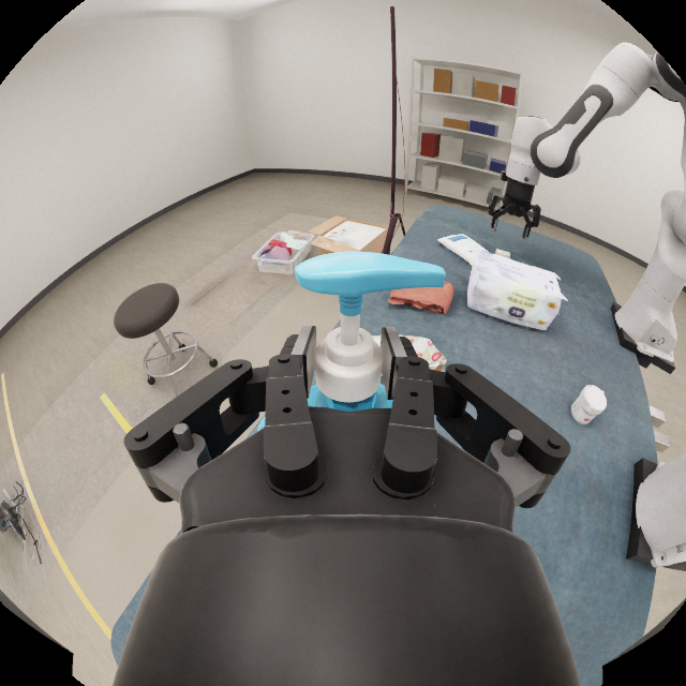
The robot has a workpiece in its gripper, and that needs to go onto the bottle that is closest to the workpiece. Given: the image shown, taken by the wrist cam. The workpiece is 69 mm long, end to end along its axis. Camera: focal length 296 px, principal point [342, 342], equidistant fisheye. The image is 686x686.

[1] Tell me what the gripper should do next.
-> Tilt the workpiece's top 8 deg nearer to the camera, pivoting on its bottom. Move the workpiece 1.8 mm to the right. Then guide it straight on.
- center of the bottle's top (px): [351, 386]
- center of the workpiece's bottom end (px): [348, 378]
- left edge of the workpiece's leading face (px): [316, 377]
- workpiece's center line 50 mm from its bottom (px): [350, 297]
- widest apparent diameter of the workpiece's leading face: 64 px
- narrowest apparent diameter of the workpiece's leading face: 45 px
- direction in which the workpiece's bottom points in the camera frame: [-0.01, 0.79, 0.61]
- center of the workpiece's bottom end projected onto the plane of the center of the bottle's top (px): [348, 385]
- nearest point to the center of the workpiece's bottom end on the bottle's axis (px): [351, 378]
